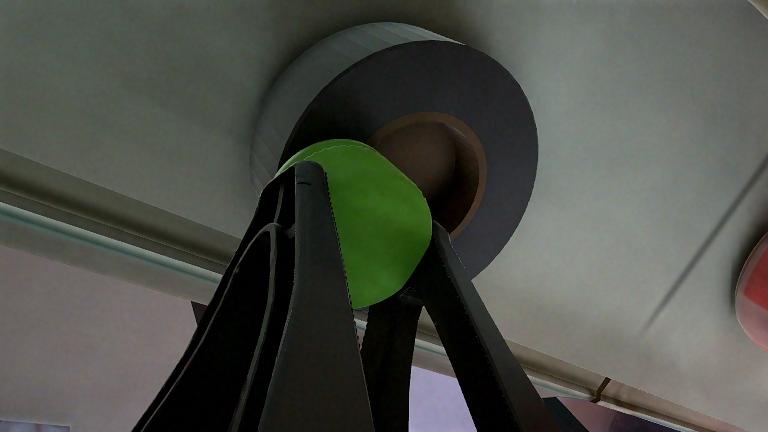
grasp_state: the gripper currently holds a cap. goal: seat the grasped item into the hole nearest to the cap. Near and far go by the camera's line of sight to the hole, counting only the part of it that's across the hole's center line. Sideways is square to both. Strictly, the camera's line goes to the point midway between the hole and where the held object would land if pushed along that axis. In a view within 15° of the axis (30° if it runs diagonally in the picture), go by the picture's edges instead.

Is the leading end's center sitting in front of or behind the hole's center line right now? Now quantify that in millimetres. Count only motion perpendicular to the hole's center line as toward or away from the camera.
in front, 14 mm
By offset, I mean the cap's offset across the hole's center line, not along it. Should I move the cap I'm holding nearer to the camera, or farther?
I should move it farther.
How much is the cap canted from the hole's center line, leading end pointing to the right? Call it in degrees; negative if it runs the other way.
0
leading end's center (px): (332, 205)
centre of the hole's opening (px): (417, 189)
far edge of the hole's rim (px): (454, 229)
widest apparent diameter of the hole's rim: 143 px
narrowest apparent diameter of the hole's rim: 116 px
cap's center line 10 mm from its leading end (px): (349, 225)
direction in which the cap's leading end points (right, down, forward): [-0.40, -0.41, 0.82]
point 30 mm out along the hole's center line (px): (488, 250)
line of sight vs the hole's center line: 35 degrees
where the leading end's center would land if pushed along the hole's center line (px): (329, 201)
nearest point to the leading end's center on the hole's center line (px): (421, 193)
